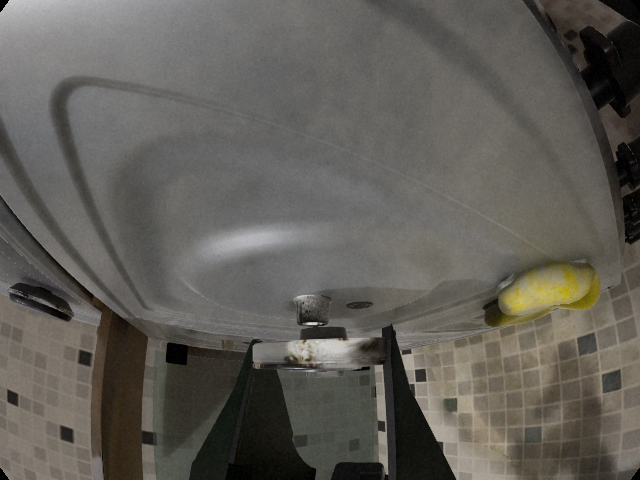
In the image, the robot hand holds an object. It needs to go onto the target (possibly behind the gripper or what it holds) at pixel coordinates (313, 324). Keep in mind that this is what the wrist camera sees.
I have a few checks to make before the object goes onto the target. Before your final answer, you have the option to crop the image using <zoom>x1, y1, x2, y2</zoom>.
<zoom>270, 310, 370, 410</zoom>
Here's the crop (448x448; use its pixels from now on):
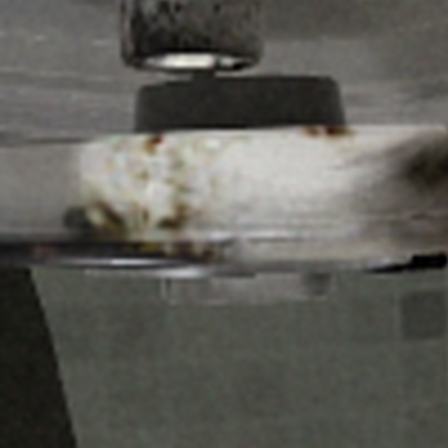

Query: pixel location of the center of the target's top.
[192, 64]

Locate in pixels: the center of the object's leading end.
[237, 89]

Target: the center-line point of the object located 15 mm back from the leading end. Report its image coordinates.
[243, 226]

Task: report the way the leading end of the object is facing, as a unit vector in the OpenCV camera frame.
[-0.04, -0.89, 0.45]

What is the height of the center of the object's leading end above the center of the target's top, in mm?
2.3

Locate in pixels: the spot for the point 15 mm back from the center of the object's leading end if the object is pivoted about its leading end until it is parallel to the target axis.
[240, 226]

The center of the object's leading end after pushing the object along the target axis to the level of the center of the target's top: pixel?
[237, 68]

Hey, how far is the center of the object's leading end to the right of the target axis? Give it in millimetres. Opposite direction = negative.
4.7

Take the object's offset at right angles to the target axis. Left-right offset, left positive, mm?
-4.7 mm

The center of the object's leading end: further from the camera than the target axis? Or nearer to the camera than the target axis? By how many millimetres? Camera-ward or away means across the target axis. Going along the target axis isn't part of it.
Unclear from this view: somewhere between 1.0 mm further and 13.0 mm further. A closer look or another angle would help.

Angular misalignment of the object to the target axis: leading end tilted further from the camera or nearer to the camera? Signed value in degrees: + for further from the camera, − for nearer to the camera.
-0.7

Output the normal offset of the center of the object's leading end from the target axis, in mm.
5.7
